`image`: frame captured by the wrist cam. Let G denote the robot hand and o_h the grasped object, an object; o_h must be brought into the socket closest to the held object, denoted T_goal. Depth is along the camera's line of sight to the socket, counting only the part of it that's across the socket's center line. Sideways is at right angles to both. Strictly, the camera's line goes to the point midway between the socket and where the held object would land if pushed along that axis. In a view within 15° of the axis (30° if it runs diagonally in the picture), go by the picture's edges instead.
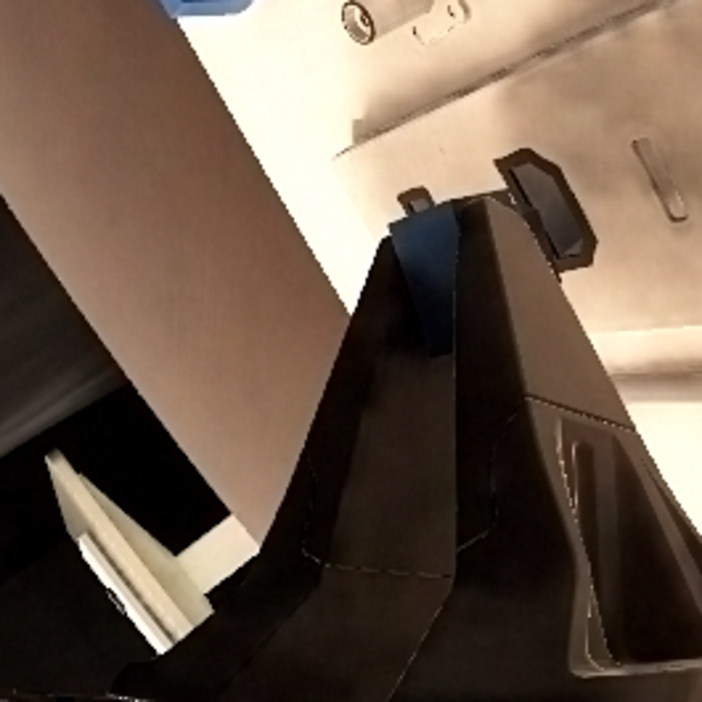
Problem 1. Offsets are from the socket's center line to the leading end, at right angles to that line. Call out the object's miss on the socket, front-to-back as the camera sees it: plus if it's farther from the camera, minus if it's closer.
-1.4 mm

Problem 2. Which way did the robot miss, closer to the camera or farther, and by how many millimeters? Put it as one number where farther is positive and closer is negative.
-1.4 mm

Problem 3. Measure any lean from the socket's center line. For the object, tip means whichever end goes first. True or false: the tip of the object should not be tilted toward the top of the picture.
False

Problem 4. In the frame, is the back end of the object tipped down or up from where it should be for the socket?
up

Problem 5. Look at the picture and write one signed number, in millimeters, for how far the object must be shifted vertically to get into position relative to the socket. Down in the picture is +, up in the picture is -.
-3.5 mm

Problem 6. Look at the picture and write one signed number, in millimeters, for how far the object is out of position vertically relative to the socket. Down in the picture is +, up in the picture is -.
+3.5 mm

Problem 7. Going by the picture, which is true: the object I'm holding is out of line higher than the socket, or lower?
lower

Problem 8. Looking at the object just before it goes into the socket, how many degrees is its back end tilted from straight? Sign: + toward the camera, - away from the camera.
+26°
